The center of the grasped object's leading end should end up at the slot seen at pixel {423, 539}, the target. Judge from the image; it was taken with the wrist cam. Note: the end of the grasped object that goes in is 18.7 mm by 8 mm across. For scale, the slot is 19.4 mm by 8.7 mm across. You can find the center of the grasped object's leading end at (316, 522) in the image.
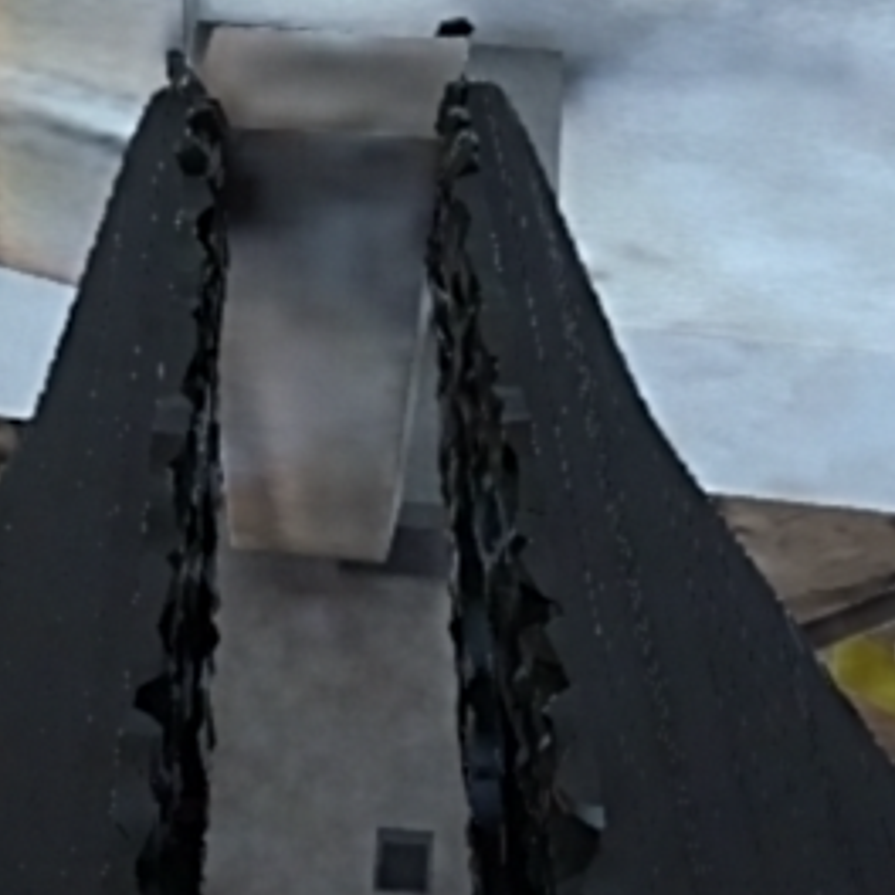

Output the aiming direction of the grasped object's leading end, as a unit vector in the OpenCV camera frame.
[-0.06, 0.53, 0.85]
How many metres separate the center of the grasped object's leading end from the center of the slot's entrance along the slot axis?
0.0006 m
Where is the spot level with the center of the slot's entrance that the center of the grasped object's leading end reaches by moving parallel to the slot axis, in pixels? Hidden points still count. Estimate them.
(316, 524)
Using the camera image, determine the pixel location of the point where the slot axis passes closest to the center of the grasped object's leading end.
(423, 538)
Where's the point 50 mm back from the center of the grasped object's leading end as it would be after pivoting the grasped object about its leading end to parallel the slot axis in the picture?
(324, 364)
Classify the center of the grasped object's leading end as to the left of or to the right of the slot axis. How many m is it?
left, 0.0125 m
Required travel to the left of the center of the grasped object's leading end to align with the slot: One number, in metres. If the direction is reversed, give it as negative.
-0.0125
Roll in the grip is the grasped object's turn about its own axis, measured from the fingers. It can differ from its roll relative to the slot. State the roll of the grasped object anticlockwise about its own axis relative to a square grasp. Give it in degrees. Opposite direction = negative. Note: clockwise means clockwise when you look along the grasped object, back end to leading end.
-8.9
